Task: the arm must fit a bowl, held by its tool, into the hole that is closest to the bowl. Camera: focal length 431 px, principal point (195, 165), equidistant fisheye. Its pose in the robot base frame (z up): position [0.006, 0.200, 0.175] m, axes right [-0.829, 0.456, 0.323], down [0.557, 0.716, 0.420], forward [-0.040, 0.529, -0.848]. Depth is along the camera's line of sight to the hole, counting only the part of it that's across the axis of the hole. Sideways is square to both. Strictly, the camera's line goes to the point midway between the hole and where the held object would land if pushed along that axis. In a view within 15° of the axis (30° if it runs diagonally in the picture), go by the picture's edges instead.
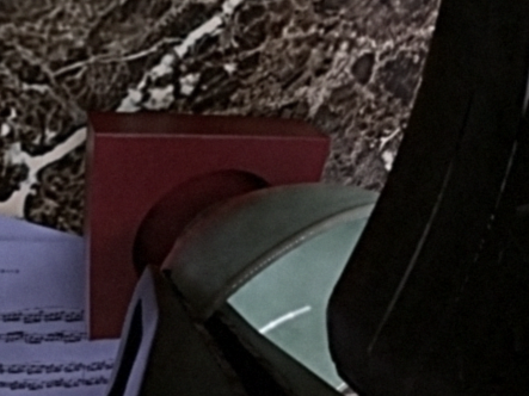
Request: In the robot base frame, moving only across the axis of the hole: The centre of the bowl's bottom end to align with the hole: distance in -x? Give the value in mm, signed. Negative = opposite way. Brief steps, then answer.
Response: Move right ≈ -3.9 mm, along [-1.00, 0.03, 0.00]
Move away from the camera ≈ 1.2 mm, along [0.03, 1.00, 0.00]
x: -3.9 × -1.0 + 1.2 × 0.03 = 3.9 mm
=> -3.9
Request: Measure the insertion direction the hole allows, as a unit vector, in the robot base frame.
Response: [0.00, 0.00, -1.00]
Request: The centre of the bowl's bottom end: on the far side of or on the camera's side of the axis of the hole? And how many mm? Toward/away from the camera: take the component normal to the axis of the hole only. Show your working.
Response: Leading end at (228, 252), hole at (213, 245)
Gap along the axis ≈ 10.9 mm
Pushed straight in, it lands at (219, 238)
Its miss has a component of 2.0 px towards the camera
Scale that way ≈ 1.64 px/mm
Offset = 2.0 / 1.64 = 1.2 mm
=> 1.2 mm to the camera's side
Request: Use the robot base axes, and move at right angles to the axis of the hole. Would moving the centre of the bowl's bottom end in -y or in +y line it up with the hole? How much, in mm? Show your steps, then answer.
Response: Move right ≈ -3.9 mm, along [-1.00, 0.03, 0.00]
Move away from the camera ≈ 1.2 mm, along [0.03, 1.00, 0.00]
y: -3.9 × 0.03 + 1.2 × 1.0 = 1.1 mm
=> 1.1 mm +y
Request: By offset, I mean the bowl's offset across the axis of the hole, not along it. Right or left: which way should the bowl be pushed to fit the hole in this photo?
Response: It should be pushed to the left.
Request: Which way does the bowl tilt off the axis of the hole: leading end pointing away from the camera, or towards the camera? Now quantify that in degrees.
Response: 4° towards
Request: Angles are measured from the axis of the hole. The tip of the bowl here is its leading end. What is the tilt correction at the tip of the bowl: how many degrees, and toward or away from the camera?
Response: 4° away from the camera
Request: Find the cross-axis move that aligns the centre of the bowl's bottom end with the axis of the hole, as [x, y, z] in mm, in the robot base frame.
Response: [3.9, 1.1, 0.0]
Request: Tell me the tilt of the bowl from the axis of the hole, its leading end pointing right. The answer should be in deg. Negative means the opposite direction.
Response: -3
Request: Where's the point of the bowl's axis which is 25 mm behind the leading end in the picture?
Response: (257, 289)
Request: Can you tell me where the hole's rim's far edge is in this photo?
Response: (243, 290)
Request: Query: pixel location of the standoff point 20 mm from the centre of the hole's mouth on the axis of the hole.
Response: (230, 272)
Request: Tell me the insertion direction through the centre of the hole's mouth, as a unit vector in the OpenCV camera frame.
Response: [-0.32, -0.42, 0.85]
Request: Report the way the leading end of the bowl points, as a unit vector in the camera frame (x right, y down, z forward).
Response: [-0.40, -0.44, 0.81]
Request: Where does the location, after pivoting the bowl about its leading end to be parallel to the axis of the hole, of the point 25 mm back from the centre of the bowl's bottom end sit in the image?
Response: (252, 289)
